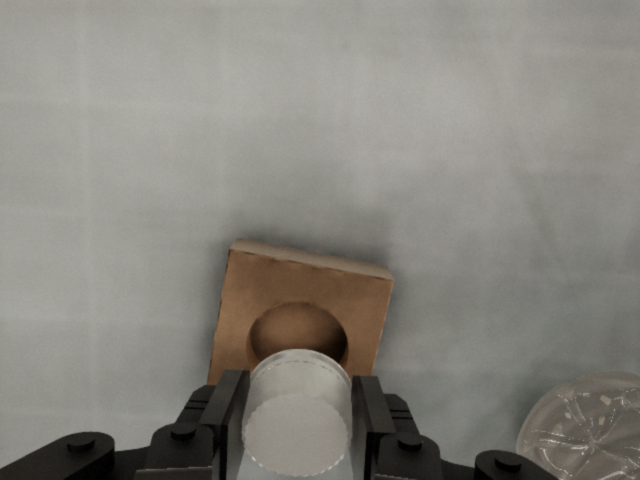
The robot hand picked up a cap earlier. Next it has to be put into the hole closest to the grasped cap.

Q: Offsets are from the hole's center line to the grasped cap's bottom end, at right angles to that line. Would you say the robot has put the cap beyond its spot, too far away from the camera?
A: Yes
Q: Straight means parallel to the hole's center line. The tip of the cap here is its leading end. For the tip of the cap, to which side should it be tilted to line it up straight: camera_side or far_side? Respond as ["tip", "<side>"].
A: ["tip", "far_side"]
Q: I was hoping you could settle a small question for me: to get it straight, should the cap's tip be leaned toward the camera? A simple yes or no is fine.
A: No
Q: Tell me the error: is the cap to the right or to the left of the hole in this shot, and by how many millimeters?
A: To the right, 2.1 millimeters
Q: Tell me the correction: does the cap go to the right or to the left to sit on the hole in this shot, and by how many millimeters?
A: To the left, 2.1 millimeters
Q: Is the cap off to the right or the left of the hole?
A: It's off to the right.
